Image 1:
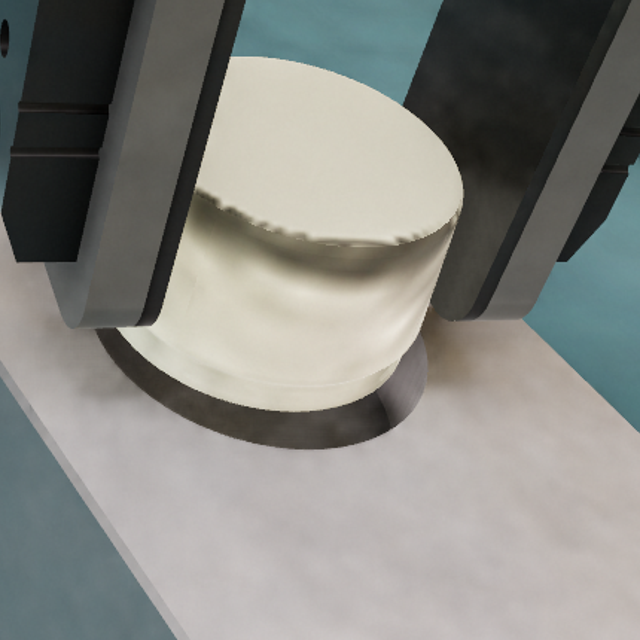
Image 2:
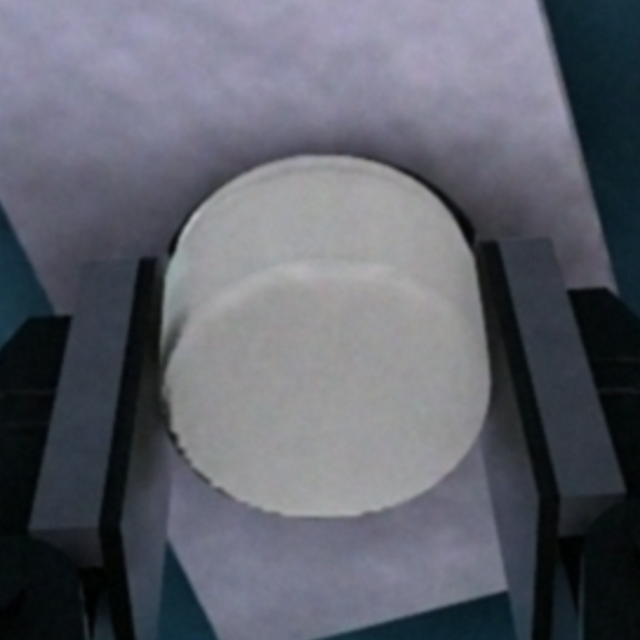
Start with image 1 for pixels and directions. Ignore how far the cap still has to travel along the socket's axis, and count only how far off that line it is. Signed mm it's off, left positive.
1.3 mm

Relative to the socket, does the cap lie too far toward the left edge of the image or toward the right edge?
It lies too far toward the left edge.

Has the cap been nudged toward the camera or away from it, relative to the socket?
Away from it
